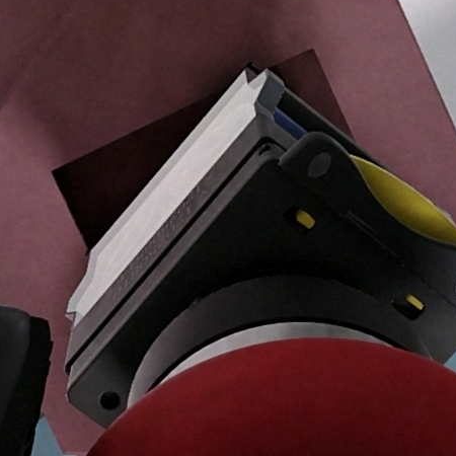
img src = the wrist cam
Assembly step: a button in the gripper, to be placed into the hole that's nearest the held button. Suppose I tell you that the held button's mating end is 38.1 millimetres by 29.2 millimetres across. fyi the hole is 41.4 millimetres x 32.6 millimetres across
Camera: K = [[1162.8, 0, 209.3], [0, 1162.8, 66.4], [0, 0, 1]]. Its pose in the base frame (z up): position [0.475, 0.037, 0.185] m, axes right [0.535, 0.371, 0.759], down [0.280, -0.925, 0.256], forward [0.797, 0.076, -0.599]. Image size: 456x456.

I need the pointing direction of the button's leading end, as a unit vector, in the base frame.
[0.70, 0.28, -0.66]
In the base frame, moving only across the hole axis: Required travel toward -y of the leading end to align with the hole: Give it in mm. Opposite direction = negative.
0
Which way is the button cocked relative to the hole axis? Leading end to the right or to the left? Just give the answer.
right
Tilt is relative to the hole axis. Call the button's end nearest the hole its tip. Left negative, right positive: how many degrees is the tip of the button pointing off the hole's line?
8°
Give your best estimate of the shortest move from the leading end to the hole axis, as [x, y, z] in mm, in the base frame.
[-0.4, 0.2, -0.4]
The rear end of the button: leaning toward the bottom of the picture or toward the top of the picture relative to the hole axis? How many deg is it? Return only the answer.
14 deg down
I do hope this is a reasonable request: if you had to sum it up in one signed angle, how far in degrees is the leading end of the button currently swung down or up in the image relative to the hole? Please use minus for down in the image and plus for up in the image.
+14°
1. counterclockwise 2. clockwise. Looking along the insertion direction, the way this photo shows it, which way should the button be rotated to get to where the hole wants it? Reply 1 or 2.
2
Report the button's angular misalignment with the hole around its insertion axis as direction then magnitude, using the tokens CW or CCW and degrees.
CCW 27
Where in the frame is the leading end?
(251, 223)
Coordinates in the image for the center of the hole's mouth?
(231, 211)
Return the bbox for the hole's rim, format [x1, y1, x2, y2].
[50, 46, 404, 379]
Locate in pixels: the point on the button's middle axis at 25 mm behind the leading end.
(263, 304)
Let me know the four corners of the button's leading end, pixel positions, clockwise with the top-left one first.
(249, 59), (418, 194), (252, 378), (85, 252)
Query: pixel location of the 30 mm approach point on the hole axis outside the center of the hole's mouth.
(276, 238)
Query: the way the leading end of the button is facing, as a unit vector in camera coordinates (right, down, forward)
[-0.02, -0.23, 0.97]
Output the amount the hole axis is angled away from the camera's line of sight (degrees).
12
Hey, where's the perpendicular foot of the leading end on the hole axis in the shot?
(247, 220)
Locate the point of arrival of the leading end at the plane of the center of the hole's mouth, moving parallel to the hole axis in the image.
(234, 213)
